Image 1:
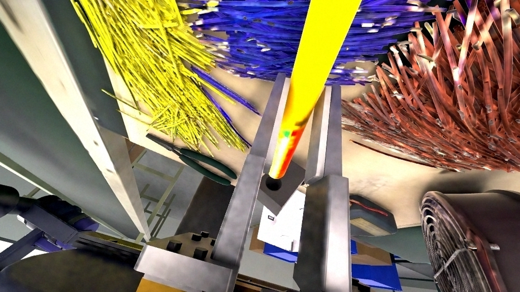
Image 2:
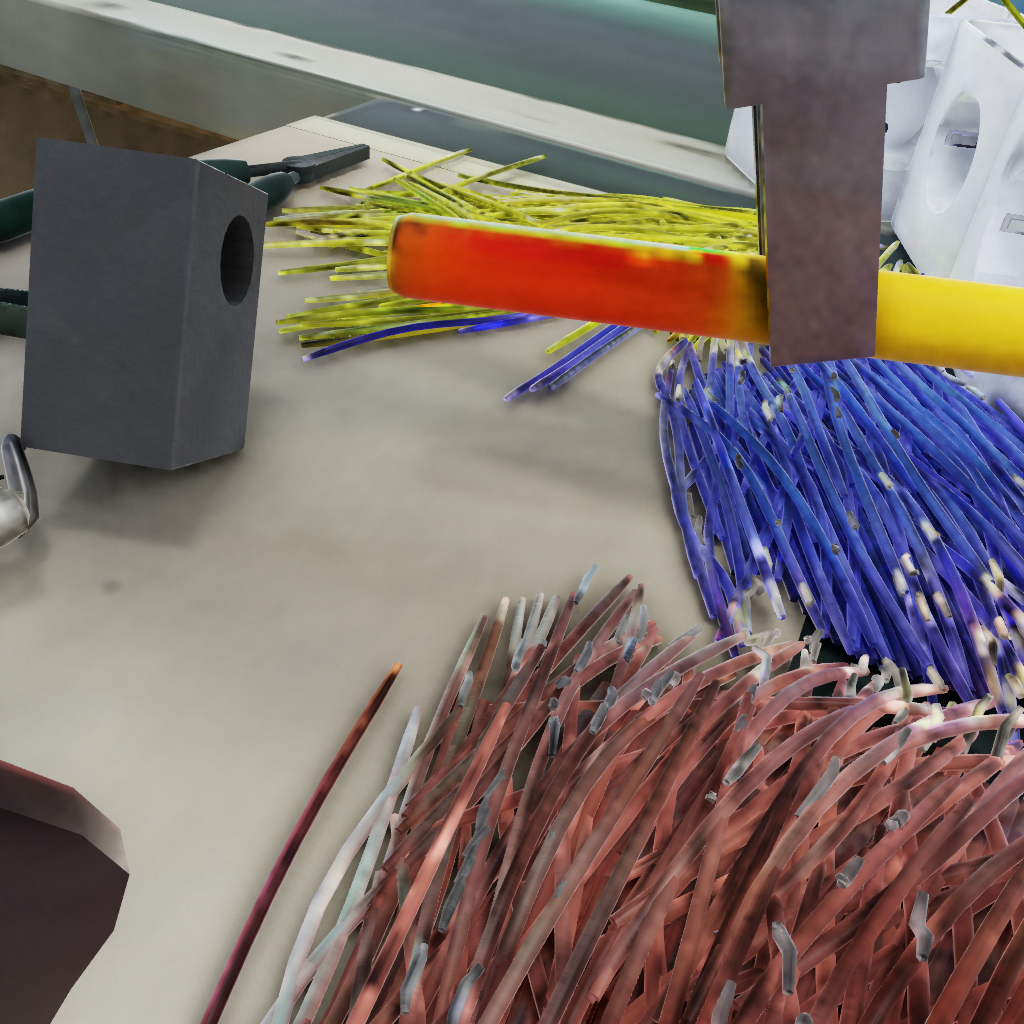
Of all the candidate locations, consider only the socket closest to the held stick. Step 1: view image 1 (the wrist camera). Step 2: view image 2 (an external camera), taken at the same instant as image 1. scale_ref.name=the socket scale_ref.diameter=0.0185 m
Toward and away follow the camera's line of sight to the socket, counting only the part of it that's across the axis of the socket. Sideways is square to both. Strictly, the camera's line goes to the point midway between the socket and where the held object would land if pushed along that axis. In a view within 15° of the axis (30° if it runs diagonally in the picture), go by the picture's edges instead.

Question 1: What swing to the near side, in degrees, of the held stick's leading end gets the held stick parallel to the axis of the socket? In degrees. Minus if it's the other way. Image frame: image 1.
1

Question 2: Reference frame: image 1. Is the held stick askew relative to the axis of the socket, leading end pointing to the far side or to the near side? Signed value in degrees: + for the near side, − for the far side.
-1

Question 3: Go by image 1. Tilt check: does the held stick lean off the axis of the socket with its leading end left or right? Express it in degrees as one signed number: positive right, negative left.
0

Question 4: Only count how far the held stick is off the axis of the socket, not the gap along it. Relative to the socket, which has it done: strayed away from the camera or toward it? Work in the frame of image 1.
toward

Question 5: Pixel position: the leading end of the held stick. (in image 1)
[275, 171]

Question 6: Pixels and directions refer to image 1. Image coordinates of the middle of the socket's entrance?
[273, 183]

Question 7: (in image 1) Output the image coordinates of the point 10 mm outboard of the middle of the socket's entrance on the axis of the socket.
[275, 178]

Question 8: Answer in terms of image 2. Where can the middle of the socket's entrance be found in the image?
[237, 261]

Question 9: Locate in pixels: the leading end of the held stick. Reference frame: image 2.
[395, 254]

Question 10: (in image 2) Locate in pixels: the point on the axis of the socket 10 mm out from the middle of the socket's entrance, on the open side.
[284, 268]

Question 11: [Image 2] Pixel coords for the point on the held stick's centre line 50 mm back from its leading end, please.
[637, 284]

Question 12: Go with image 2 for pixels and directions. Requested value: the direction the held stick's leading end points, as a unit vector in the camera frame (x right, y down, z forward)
[-0.99, -0.14, 0.07]

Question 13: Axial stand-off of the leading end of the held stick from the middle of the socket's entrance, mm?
33.0 mm

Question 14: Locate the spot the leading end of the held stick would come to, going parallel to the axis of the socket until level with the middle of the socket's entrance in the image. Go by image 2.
[240, 231]

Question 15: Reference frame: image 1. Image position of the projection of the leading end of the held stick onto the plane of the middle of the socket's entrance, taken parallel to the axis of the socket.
[270, 186]
